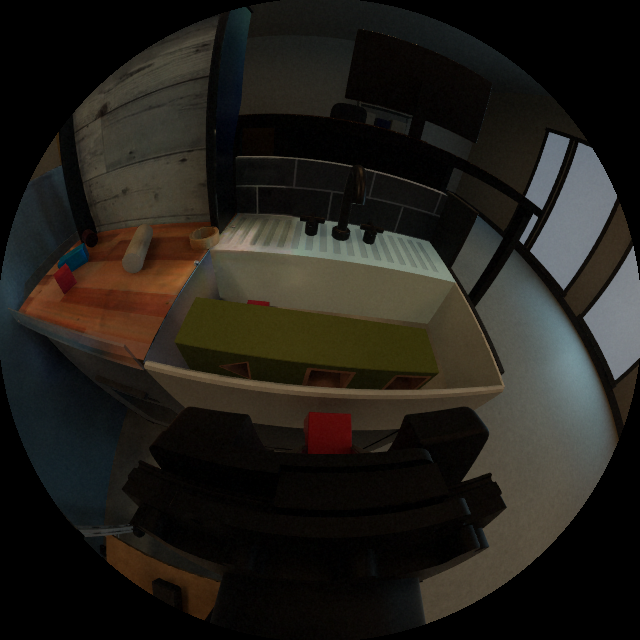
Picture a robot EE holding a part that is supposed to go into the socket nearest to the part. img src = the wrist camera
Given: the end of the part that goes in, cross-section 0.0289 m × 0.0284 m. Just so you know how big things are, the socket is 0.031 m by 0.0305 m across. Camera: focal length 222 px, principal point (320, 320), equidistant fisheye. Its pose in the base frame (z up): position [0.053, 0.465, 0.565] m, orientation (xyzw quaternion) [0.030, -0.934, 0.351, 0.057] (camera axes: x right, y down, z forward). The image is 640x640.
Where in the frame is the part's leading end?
(326, 416)
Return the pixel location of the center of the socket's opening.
(327, 380)
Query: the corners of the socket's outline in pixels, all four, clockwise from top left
(310, 370), (351, 373), (340, 389), (305, 386)
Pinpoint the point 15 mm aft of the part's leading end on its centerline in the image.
(326, 436)
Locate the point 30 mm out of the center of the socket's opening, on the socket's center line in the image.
(327, 415)
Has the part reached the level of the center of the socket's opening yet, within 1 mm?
No
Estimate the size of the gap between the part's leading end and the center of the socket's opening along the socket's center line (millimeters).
33
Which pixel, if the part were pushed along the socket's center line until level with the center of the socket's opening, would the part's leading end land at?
(326, 376)
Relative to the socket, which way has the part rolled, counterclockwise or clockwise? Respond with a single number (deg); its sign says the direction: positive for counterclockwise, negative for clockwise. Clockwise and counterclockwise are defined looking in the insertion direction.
0
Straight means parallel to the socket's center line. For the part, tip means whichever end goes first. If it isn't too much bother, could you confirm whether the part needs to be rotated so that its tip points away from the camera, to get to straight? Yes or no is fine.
Yes
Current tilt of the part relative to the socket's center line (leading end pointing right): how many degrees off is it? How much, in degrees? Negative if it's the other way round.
0
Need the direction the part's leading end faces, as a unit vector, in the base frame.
[0.01, -1.00, 0.08]
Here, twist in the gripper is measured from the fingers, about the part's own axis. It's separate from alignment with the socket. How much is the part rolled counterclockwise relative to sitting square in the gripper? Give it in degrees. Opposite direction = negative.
-13
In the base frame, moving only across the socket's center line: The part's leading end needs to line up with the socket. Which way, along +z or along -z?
-z
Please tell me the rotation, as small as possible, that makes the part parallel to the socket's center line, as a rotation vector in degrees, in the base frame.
[4, 0, 0]
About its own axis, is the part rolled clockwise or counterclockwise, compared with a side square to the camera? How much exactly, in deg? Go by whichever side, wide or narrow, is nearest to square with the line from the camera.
12° clockwise
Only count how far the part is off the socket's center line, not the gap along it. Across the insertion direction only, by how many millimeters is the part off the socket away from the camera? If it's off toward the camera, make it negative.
-7 mm
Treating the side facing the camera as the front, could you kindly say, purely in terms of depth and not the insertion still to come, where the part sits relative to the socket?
In front of it
